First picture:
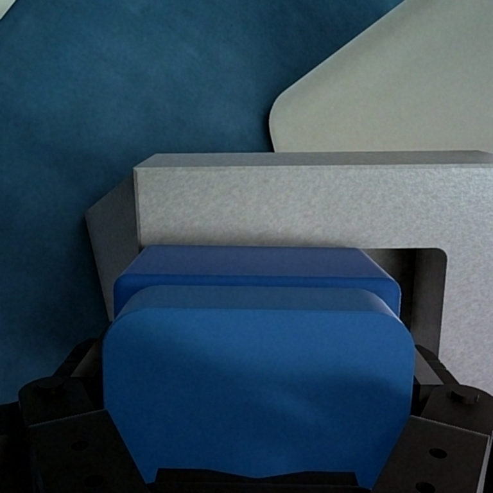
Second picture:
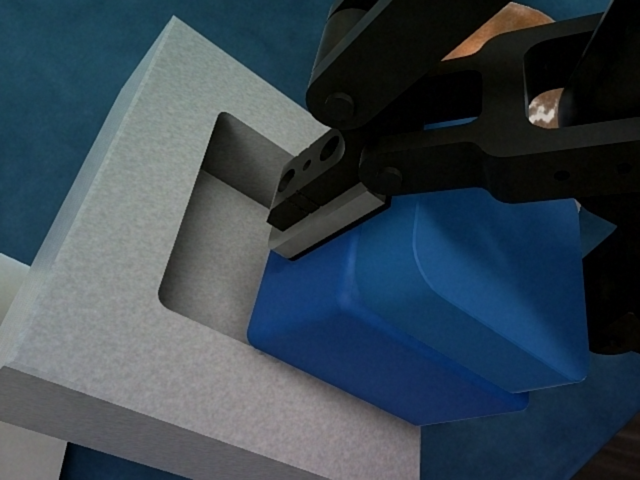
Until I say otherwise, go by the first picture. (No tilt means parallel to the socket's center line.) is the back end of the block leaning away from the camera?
no

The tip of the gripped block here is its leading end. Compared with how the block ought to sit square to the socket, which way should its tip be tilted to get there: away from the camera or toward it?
Toward it

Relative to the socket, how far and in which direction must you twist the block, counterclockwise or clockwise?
Twist it 2° counterclockwise.

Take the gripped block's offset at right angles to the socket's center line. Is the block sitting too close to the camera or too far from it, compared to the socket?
Too close

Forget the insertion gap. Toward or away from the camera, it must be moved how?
Away from the camera

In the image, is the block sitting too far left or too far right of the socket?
Left

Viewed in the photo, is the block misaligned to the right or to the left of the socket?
Left

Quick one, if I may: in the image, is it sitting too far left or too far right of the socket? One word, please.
left
